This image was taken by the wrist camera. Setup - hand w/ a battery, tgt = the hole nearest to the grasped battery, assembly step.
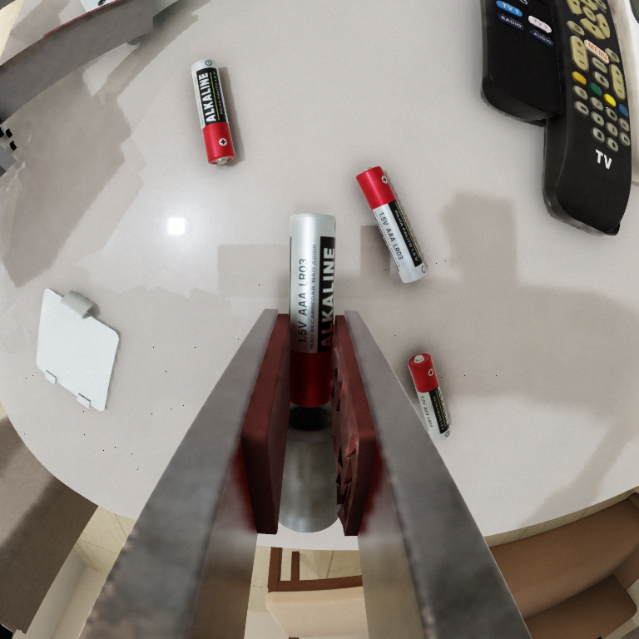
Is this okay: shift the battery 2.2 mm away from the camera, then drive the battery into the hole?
No. That move goes the wrong way. Swing the battery's tail end 5° toward the camera, pivoting on its leading end. Shift the battery 2.2 mm toward the camera. Then guide it straight in.
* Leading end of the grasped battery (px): [309, 402]
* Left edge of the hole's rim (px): [285, 416]
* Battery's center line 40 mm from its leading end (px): [312, 234]
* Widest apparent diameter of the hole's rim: 45 px
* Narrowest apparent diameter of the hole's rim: 25 px
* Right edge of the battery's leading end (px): [329, 403]
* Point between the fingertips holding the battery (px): [310, 354]
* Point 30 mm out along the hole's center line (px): [310, 295]
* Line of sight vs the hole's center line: 56°
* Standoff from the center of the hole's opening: 2.9 mm
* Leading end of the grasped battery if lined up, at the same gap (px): [308, 407]
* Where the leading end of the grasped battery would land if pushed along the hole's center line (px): [309, 412]
